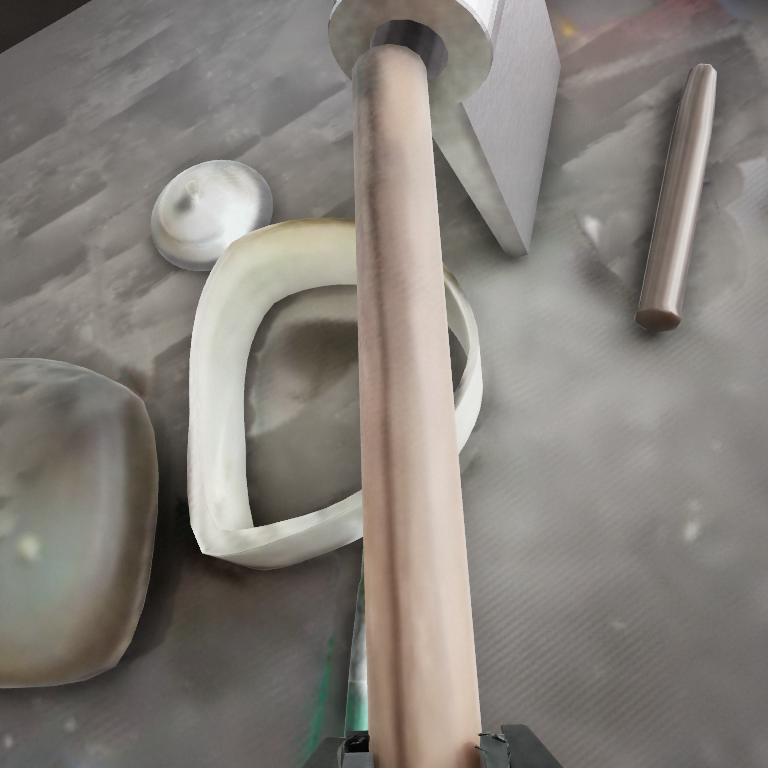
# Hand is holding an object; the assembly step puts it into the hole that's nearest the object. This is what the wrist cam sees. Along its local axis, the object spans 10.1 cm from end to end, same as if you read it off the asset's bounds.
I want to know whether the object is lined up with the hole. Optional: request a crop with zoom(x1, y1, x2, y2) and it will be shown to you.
zoom(160, 0, 570, 410)
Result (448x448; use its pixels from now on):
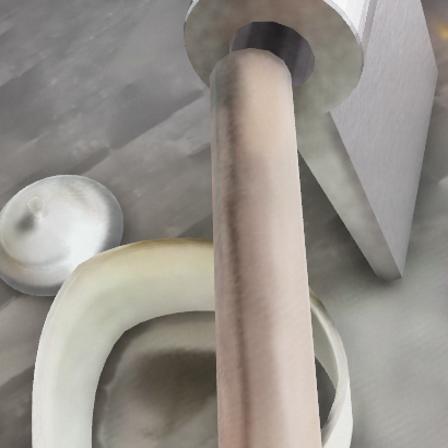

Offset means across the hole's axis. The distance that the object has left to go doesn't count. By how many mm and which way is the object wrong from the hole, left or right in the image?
2.0 mm left

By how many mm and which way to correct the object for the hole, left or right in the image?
2.0 mm right

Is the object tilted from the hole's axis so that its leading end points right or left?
left

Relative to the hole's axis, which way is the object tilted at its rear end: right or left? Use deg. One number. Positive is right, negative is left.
+13

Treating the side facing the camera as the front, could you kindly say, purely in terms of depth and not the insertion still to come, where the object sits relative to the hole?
Behind it

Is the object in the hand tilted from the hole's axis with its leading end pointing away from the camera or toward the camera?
away
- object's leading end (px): [250, 82]
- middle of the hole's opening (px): [271, 57]
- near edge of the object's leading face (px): [257, 47]
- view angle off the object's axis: 42°
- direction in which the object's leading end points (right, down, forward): [-0.04, -0.91, 0.40]
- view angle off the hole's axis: 48°
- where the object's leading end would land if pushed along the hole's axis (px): [256, 56]
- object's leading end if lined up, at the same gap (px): [265, 83]
